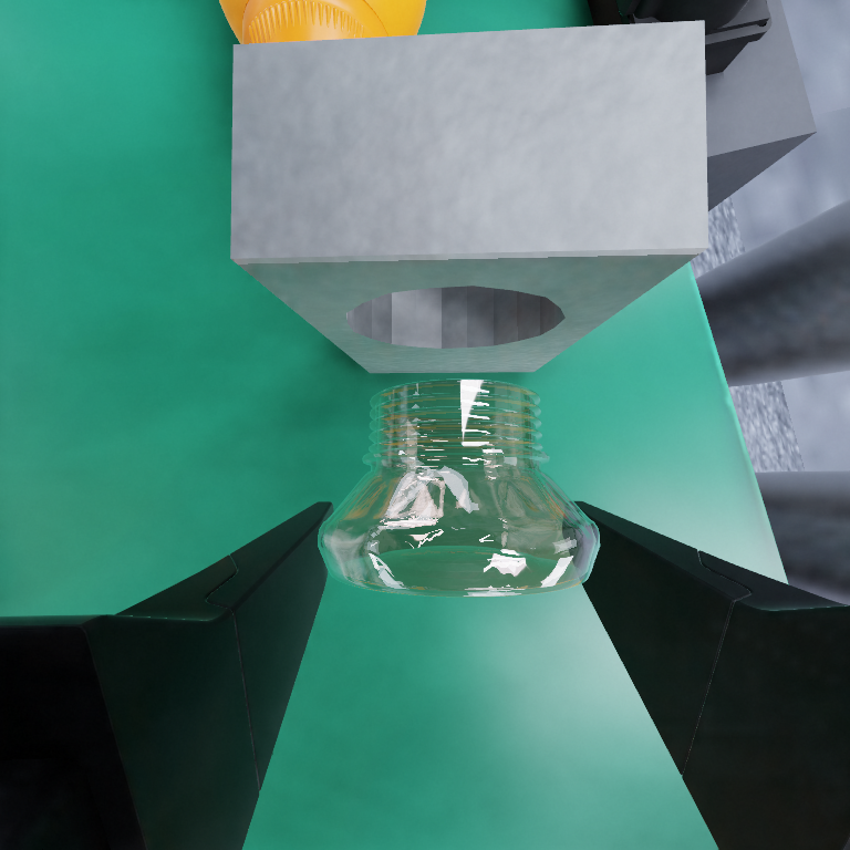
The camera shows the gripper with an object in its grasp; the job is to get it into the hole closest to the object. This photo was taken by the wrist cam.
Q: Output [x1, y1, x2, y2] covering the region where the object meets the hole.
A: [200, 150, 710, 660]
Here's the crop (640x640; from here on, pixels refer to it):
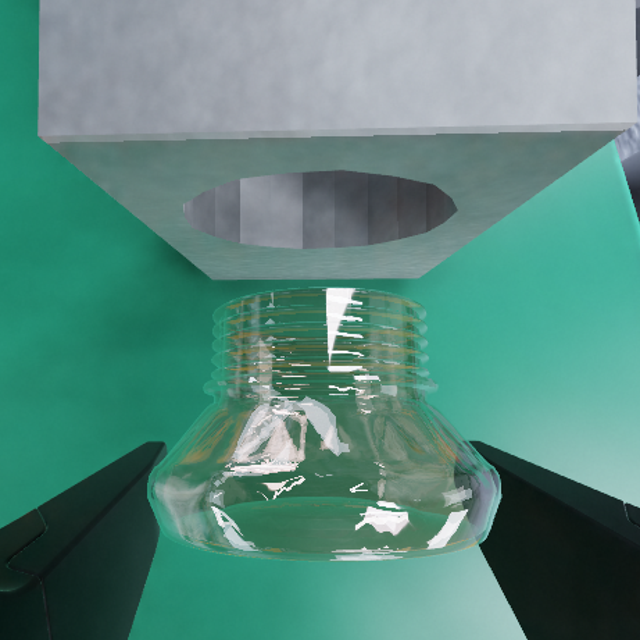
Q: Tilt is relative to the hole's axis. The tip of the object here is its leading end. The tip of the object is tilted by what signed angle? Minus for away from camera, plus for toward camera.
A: -10°
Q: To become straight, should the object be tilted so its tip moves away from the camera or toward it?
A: It should be tilted so its tip moves toward the camera.
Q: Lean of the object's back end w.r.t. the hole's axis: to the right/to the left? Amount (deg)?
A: right, 1°
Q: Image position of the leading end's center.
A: (318, 316)
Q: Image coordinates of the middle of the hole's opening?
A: (316, 220)
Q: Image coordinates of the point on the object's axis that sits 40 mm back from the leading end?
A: (320, 516)
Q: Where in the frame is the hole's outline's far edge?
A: (317, 249)
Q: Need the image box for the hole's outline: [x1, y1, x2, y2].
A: [183, 170, 455, 248]
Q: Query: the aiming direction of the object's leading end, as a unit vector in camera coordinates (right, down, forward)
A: [0.00, -0.98, 0.20]
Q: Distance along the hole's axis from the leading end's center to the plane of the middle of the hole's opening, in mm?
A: 20.5 mm
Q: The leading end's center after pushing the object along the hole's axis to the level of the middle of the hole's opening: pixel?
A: (317, 220)
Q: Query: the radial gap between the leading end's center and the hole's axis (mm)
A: 0.2 mm
